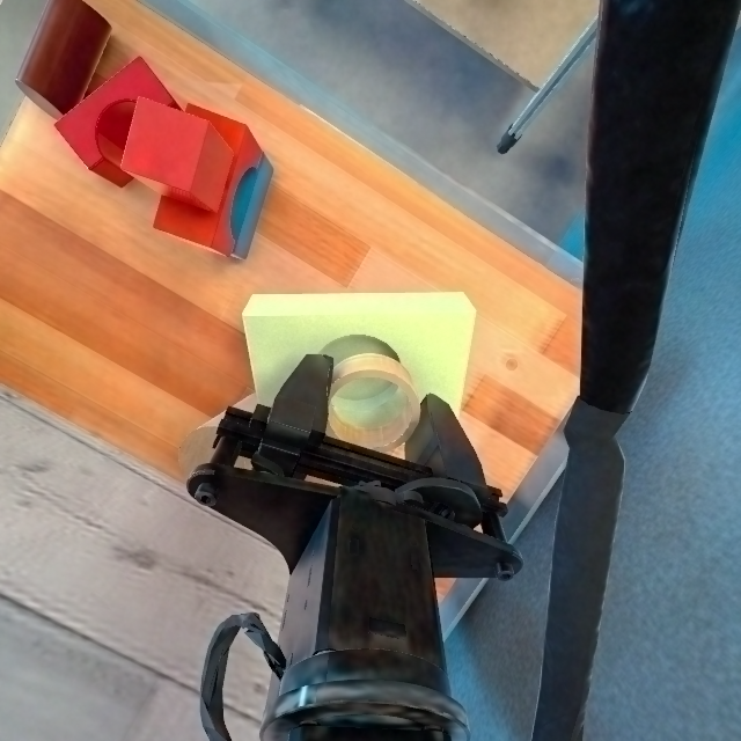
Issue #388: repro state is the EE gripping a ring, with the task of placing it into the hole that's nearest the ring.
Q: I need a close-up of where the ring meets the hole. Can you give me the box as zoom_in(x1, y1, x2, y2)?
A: zoom_in(240, 270, 470, 500)
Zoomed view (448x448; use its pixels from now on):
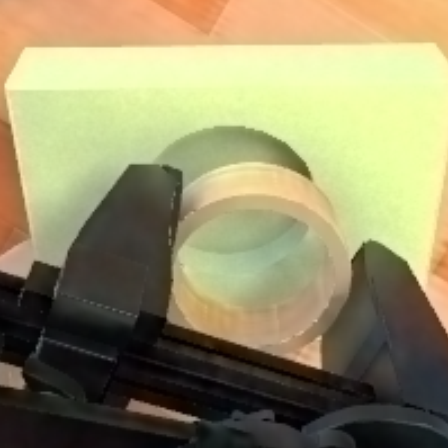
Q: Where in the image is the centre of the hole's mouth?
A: (228, 205)
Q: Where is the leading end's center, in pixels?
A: (251, 245)
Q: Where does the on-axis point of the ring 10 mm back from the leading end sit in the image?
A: (252, 268)
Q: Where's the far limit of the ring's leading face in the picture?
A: (255, 320)
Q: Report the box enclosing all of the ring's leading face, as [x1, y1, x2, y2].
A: [160, 162, 341, 320]
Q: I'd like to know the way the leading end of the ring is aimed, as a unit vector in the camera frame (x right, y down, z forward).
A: [-0.03, -0.44, 0.90]
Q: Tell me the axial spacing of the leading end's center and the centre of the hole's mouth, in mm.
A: 13.3
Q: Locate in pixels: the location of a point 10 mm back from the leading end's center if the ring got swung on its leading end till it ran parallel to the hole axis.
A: (254, 272)
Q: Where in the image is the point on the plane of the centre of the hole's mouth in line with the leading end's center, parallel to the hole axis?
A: (248, 212)
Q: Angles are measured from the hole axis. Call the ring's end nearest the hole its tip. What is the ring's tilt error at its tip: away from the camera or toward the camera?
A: The tip is off by 6° away from the camera.
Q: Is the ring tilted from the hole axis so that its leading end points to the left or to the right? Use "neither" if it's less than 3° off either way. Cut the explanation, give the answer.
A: neither
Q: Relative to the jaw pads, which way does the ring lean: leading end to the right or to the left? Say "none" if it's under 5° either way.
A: none
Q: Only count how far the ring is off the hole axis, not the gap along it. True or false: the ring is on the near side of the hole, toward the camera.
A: False
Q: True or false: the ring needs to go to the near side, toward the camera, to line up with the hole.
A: True
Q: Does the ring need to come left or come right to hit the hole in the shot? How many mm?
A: Left, 4.7 mm
